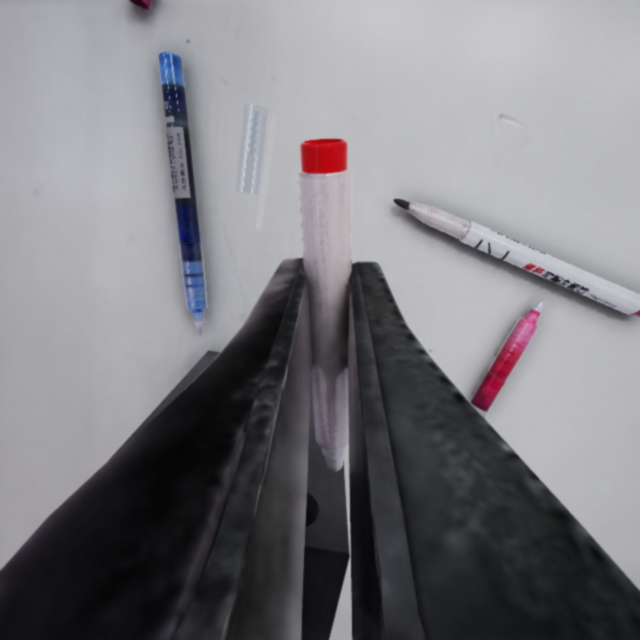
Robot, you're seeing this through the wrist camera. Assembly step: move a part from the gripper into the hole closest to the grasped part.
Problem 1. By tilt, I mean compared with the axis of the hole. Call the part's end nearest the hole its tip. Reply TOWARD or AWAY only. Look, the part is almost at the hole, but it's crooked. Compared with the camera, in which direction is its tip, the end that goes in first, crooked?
AWAY
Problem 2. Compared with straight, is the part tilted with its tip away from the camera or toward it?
It's tilted with its tip away from the camera.
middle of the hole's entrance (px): (291, 506)
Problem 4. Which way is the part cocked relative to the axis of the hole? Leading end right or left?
right
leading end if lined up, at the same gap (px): (298, 471)
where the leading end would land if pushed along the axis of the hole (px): (327, 500)
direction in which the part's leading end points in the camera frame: [0.04, 0.85, 0.52]
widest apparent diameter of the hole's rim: 56 px
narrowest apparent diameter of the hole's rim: 41 px
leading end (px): (334, 466)
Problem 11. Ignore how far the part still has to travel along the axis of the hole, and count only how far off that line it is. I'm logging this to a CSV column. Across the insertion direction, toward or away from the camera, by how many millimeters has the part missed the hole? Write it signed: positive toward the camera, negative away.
-5.6
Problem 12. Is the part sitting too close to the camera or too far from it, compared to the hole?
Too far
